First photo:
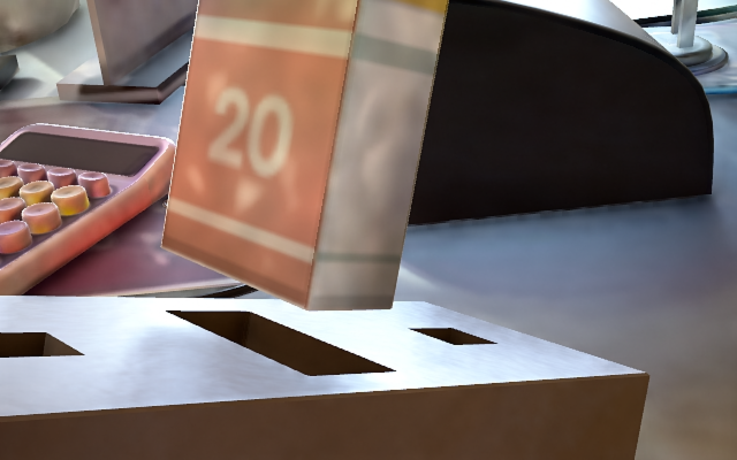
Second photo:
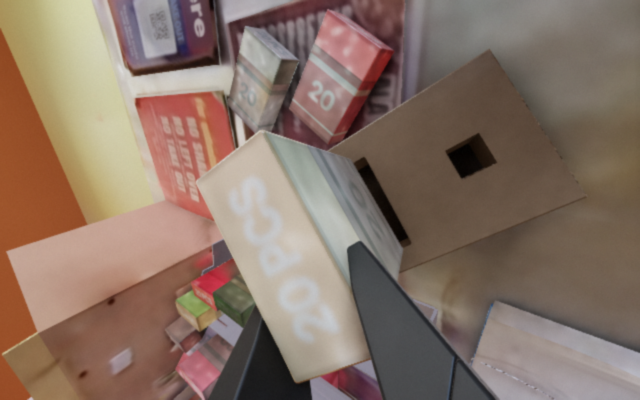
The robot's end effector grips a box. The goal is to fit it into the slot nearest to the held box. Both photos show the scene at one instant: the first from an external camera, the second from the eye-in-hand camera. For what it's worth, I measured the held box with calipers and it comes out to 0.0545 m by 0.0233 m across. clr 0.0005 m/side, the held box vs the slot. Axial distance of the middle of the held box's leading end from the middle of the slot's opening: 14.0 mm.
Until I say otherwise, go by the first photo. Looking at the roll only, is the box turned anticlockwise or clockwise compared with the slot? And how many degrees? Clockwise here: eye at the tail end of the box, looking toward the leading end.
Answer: anticlockwise, 1.7 degrees
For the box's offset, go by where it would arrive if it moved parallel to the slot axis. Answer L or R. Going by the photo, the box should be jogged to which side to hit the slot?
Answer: R
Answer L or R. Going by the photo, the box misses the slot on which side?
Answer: L
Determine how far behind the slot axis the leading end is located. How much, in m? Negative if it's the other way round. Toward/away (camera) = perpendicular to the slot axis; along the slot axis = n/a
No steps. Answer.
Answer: -0.0025
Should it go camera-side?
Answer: No.
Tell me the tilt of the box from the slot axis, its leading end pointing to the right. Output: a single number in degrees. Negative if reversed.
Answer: -0.9
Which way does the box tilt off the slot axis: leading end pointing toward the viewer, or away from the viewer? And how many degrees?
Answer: away, 2.3 degrees
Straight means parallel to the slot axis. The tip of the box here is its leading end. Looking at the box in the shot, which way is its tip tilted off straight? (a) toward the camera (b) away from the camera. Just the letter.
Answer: b
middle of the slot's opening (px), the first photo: (274, 339)
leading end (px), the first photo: (270, 277)
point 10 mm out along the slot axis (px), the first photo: (281, 295)
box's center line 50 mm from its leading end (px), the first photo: (308, 48)
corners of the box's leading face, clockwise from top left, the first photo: (158, 247), (241, 250), (393, 309), (307, 311)
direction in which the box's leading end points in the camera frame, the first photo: [-0.18, 0.98, 0.13]
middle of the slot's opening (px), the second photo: (368, 208)
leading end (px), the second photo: (357, 213)
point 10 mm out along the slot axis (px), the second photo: (365, 209)
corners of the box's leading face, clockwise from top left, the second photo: (315, 180), (350, 158), (404, 250), (364, 269)
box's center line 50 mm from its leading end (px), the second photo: (327, 230)
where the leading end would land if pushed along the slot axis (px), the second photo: (362, 212)
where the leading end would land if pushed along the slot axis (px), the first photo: (260, 339)
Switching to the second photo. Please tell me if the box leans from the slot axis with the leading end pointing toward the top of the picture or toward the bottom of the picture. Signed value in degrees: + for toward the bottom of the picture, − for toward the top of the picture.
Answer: -2.4
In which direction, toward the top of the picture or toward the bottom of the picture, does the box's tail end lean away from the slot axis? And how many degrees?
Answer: down, 2.4 degrees
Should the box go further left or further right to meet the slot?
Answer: right
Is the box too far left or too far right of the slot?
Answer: left
